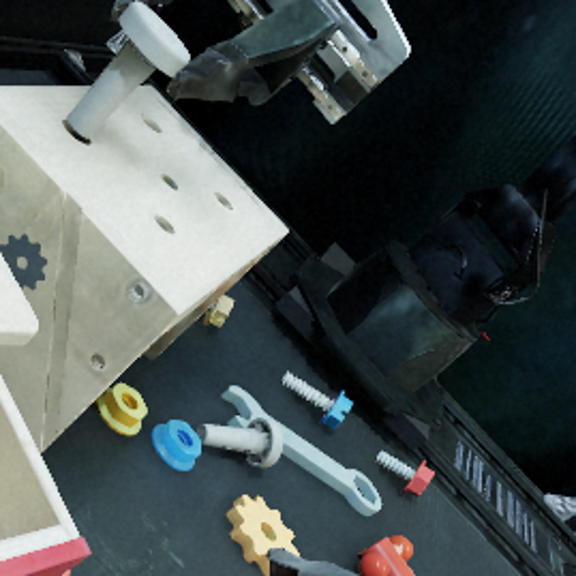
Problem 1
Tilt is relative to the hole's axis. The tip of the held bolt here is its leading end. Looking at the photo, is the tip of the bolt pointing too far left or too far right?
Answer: It's pointing too far left.
